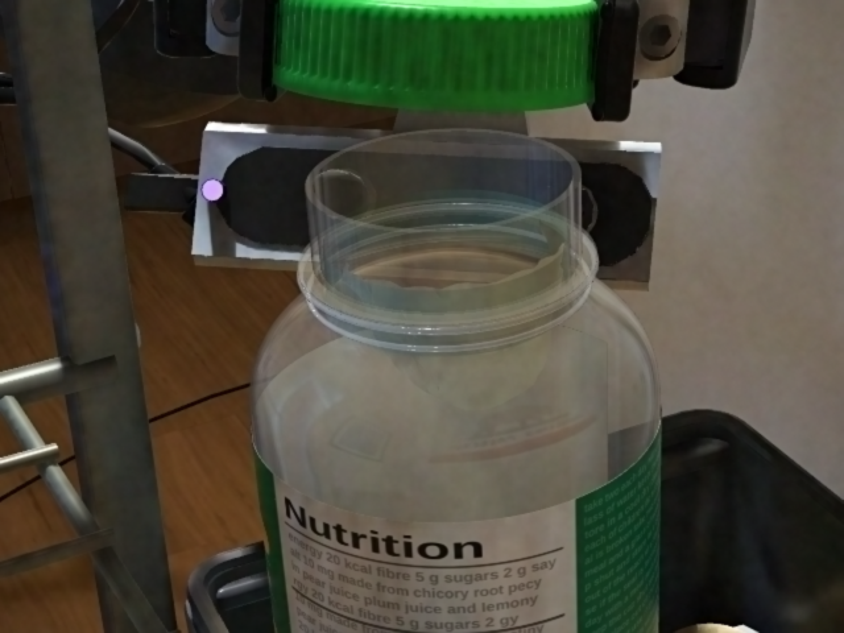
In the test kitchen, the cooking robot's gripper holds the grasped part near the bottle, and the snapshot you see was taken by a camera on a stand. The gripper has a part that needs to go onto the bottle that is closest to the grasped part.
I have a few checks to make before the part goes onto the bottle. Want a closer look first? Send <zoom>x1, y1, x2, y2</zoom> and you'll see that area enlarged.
<zoom>190, 0, 700, 510</zoom>
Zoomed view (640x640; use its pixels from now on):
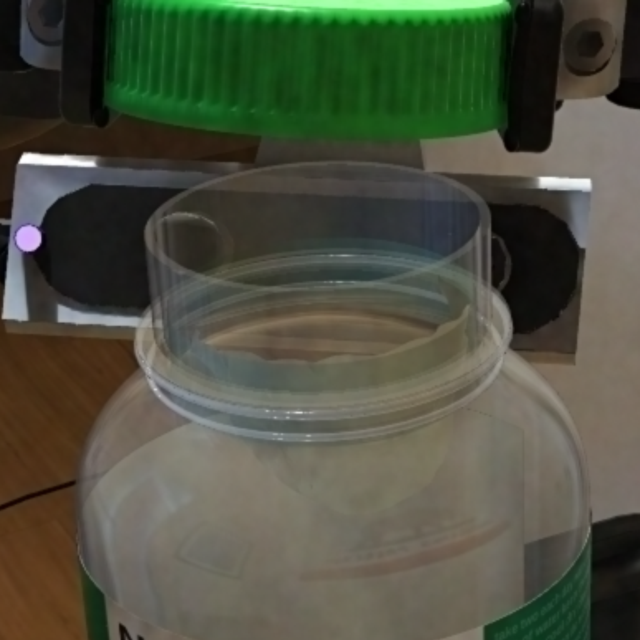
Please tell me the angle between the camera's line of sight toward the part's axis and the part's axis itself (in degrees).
82°
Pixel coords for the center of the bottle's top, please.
[316, 220]
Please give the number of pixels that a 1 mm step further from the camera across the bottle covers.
2.6
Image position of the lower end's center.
[305, 107]
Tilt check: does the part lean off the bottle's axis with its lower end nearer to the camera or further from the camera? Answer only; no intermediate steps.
Nearer
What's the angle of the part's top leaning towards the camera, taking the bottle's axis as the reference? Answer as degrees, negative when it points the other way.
-11
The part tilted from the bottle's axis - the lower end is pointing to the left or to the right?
Left
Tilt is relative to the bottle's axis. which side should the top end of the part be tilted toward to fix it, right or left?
left
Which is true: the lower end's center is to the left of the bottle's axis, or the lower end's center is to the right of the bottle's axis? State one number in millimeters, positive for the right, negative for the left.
-1
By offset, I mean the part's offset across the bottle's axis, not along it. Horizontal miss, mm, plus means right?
-1 mm
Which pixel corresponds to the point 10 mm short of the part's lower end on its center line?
[309, 37]
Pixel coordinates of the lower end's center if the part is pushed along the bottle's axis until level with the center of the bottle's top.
[309, 196]
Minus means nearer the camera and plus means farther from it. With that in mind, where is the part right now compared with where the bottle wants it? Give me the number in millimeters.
+9 mm
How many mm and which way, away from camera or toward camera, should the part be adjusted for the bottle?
9 mm toward the camera.
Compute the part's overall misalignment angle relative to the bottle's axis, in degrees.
12°
